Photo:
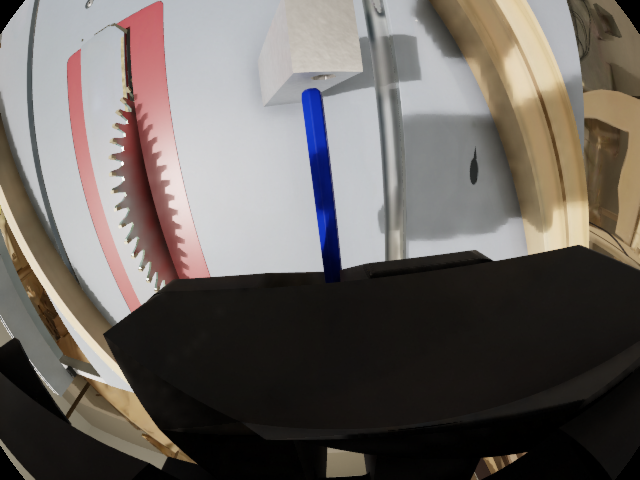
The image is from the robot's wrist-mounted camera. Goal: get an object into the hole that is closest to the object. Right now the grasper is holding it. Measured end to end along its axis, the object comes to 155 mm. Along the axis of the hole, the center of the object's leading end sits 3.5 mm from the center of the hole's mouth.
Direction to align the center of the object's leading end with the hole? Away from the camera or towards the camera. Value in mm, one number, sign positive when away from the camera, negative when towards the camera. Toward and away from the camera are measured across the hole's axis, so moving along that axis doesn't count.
0.1
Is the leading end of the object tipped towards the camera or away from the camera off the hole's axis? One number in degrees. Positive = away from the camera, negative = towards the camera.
2
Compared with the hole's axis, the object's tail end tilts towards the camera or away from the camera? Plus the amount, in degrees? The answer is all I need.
Towards, 2°
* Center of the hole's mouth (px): (323, 77)
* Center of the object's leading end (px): (310, 89)
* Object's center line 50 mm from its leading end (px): (329, 241)
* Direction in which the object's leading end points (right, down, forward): [-0.12, -0.92, -0.37]
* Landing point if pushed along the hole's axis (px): (309, 78)
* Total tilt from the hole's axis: 2°
